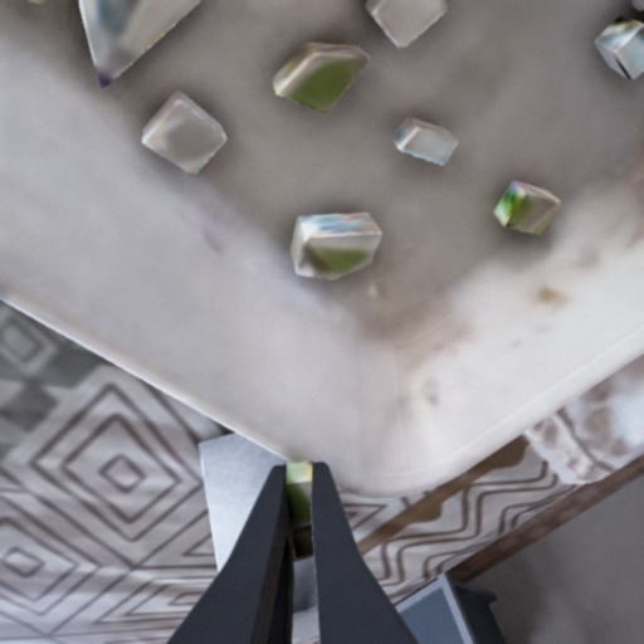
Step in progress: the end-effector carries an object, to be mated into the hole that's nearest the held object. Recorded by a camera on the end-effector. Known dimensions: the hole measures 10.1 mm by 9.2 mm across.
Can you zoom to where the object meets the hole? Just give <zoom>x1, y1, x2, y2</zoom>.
<zoom>220, 454, 410, 644</zoom>
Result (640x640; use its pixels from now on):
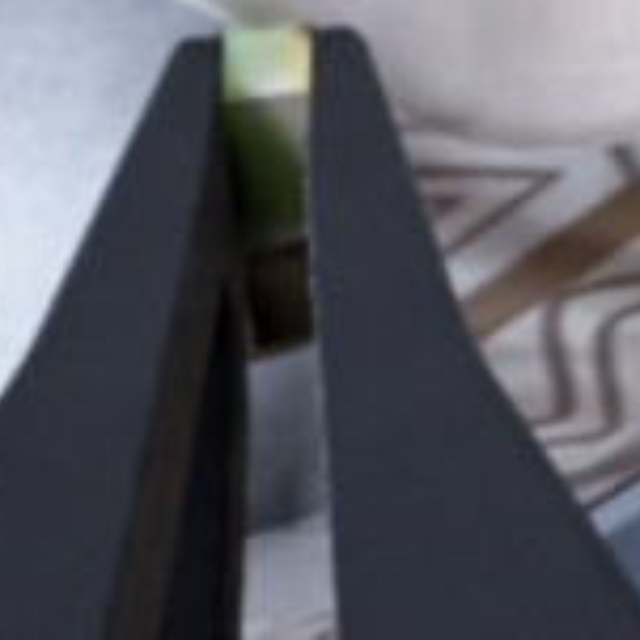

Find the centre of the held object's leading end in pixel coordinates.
[282, 209]

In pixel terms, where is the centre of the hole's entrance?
[298, 268]

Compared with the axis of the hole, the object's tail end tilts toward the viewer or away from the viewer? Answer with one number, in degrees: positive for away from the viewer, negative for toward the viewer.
22

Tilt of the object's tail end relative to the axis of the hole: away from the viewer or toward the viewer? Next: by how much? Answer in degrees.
Away, 22 degrees

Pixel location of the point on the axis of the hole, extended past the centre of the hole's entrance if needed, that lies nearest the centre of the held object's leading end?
[277, 172]

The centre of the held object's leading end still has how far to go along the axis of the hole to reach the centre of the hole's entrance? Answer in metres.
0.0138 m

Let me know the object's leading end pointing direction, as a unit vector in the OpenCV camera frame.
[0.10, 0.93, 0.36]

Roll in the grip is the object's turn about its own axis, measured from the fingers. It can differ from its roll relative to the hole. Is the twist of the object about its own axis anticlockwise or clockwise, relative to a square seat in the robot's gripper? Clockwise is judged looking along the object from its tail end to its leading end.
Anticlockwise

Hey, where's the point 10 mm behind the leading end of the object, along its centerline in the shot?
[266, 87]

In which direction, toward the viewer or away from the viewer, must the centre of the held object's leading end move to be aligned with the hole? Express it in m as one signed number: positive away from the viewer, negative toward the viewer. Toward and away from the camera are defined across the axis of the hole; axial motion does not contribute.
0.0028

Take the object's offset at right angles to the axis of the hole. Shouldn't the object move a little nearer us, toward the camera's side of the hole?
No

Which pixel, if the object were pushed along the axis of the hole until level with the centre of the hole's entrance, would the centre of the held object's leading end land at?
[303, 304]

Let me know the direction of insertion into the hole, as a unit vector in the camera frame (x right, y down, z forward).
[0.09, 0.73, 0.68]
